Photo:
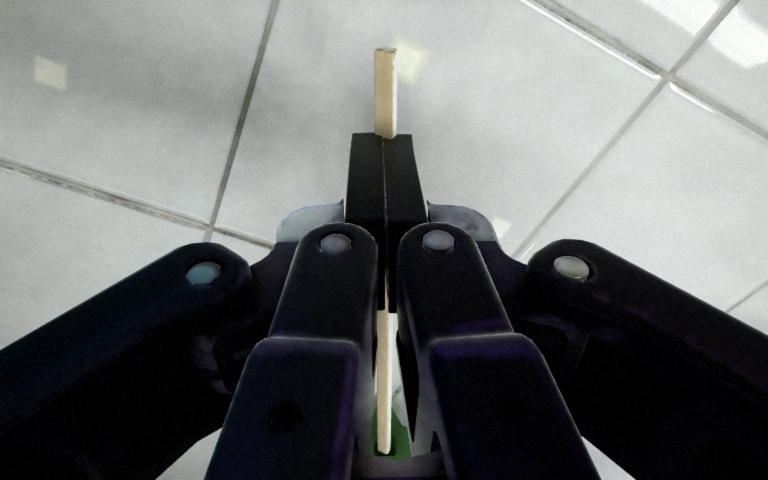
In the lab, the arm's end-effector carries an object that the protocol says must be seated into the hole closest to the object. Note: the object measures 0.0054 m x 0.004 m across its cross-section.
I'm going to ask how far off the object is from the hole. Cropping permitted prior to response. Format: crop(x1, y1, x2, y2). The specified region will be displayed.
crop(330, 380, 430, 480)
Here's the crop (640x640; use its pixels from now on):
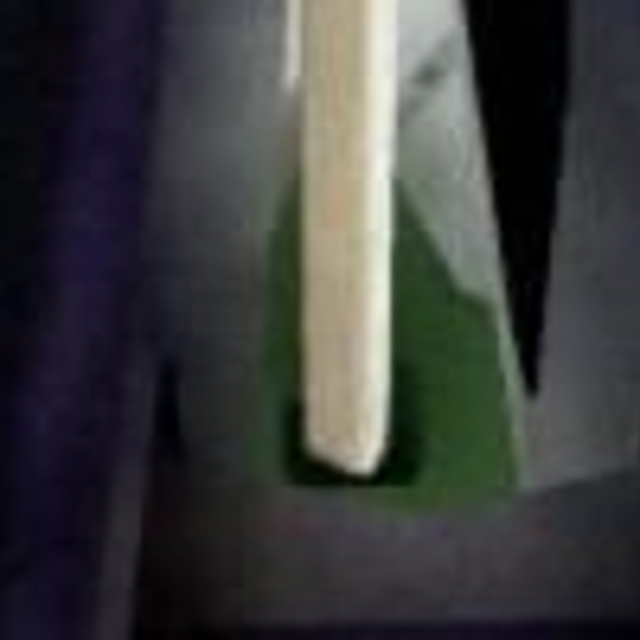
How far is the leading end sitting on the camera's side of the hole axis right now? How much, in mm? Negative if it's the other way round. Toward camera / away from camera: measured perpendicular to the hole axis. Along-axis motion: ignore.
3.0
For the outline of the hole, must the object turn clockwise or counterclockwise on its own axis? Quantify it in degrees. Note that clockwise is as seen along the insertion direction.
25.9° counterclockwise
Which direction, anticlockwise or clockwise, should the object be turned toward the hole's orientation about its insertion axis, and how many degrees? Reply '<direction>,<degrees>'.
anticlockwise,25.9
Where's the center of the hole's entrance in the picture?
(353, 424)
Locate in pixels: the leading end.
(346, 439)
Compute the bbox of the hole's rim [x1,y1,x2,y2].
[279, 359, 430, 491]
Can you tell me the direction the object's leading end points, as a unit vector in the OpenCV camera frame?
[0.00, 0.75, 0.66]
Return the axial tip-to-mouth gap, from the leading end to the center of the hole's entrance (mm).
3.9
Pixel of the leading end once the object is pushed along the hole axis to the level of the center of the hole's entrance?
(346, 465)
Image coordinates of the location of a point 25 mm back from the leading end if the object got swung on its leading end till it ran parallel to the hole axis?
(345, 262)
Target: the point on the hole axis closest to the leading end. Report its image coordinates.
(353, 398)
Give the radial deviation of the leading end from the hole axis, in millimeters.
3.1
